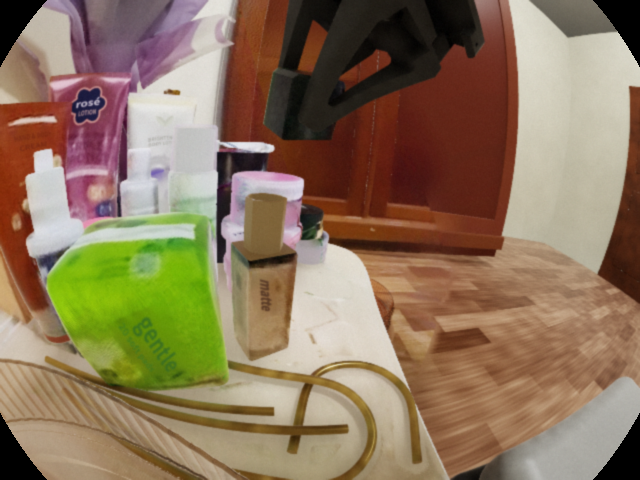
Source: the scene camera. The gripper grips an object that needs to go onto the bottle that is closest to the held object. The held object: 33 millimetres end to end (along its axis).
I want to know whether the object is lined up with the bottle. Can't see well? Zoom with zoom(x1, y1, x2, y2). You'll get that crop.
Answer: zoom(220, 70, 410, 260)
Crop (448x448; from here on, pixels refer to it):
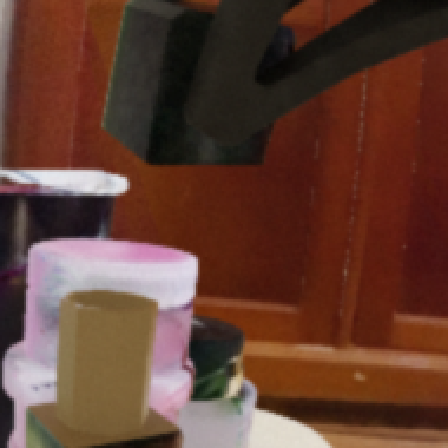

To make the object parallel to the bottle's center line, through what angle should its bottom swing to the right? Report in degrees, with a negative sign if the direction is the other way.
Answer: 4

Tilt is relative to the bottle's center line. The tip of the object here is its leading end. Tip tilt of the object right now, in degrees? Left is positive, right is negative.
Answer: +4°

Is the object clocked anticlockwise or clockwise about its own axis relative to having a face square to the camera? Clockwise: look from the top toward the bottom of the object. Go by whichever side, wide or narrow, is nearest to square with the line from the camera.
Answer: anticlockwise

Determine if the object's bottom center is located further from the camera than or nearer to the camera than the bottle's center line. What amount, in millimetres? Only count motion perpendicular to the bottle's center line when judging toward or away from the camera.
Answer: Can't tell exactly from this view: somewhere between 4.0 mm further and 16.0 mm further. I'd look again from closer, or from another side.

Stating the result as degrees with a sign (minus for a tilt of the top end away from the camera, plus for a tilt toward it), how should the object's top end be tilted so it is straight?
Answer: -21°

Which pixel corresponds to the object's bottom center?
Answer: [181, 143]

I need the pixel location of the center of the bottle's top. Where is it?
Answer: [109, 299]

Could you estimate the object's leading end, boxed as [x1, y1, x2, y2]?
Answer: [99, 125, 266, 166]

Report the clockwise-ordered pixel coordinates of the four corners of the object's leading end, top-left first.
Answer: [99, 125], [206, 127], [266, 166], [149, 165]

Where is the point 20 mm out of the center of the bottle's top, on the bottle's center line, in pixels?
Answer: [117, 215]

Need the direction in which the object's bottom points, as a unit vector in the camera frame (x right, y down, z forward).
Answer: [-0.24, 0.73, 0.64]

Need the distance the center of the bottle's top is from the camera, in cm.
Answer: 14.1 cm

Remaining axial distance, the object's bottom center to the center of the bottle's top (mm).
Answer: 38.3 mm

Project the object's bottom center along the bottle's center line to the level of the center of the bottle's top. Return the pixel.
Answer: [162, 299]

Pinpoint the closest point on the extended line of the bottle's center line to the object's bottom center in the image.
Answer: [126, 136]
